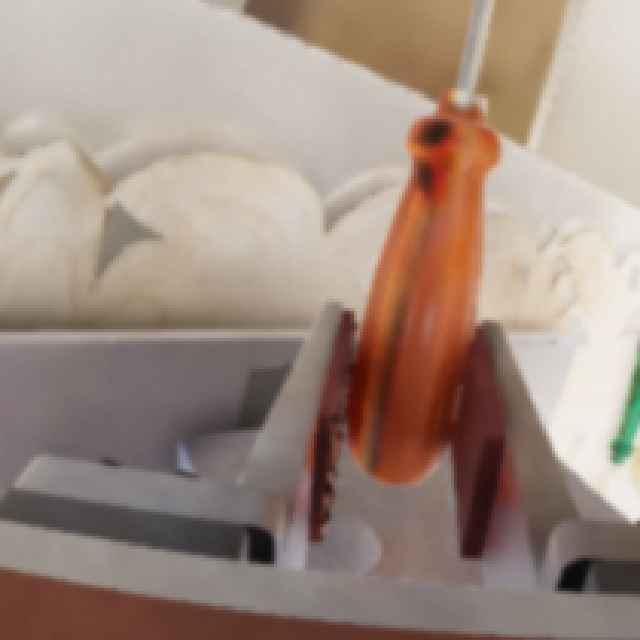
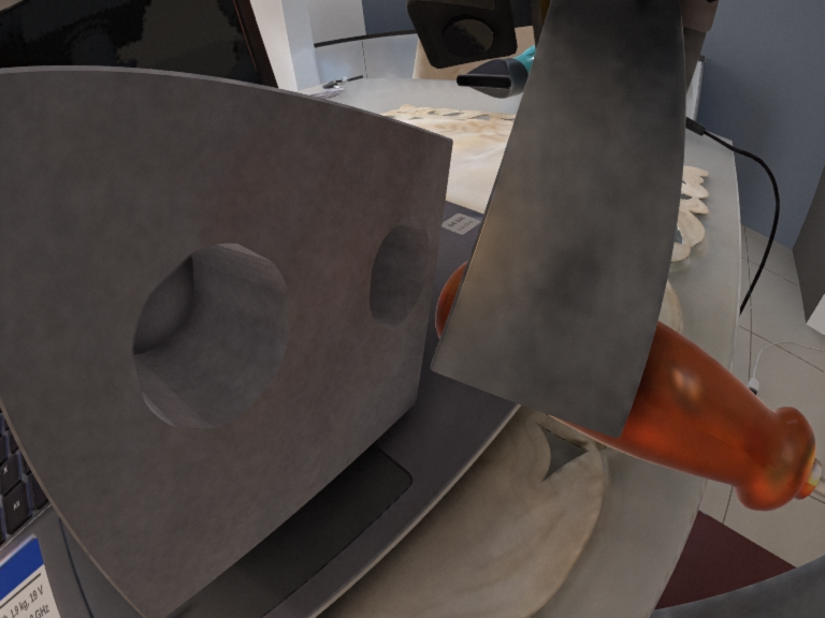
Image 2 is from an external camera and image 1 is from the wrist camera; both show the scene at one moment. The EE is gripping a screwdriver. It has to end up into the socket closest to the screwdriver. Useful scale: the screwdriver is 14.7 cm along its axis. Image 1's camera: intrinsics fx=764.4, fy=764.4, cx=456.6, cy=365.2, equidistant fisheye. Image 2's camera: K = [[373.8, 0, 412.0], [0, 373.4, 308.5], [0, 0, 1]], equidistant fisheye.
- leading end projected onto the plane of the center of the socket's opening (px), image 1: (377, 540)
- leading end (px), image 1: (389, 476)
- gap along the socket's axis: 15.3 mm

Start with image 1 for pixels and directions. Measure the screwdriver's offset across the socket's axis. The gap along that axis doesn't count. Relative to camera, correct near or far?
Near

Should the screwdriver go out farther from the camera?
No

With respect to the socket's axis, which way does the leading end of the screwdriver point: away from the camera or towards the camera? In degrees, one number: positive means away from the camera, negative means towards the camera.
-9

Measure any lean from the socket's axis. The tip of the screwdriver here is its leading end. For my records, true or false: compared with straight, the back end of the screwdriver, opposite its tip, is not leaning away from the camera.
False
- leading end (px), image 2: (449, 293)

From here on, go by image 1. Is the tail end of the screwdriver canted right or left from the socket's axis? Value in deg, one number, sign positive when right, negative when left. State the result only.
0
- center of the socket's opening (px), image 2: (402, 273)
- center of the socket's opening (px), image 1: (319, 542)
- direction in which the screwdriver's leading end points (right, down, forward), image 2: [-0.80, -0.42, 0.43]
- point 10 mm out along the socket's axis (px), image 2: (446, 285)
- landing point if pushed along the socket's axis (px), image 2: (372, 272)
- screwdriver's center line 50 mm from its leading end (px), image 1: (441, 208)
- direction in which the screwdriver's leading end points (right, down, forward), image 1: [-0.20, 0.95, 0.26]

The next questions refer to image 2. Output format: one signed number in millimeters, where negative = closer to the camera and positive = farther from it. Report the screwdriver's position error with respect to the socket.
-11.7
